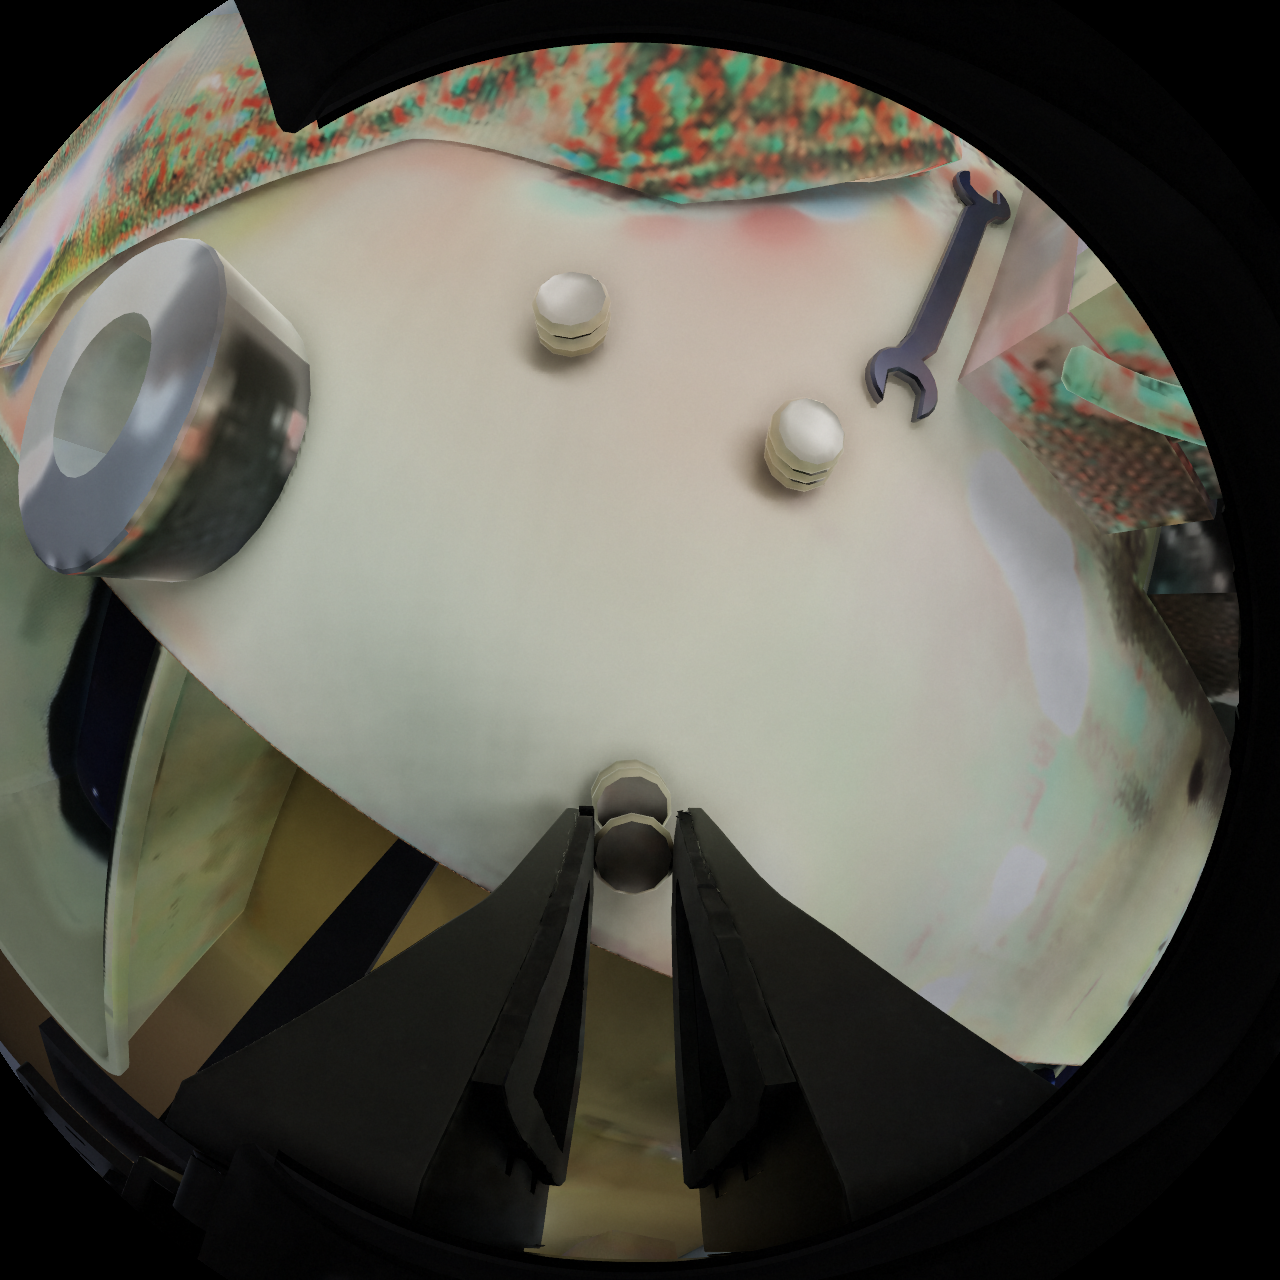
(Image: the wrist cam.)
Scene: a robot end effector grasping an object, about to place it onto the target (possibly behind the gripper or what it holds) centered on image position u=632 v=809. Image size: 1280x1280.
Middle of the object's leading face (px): (633, 852)
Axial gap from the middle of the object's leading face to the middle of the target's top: 4.4 mm
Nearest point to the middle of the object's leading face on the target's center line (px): (634, 817)
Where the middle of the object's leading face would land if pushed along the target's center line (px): (631, 843)
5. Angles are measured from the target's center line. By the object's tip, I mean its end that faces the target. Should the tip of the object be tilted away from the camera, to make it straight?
No
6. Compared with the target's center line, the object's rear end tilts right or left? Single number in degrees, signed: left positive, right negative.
2
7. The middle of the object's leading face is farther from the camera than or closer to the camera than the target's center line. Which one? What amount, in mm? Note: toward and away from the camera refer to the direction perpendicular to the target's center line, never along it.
Farther, 7.3 mm
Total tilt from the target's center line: 12 degrees
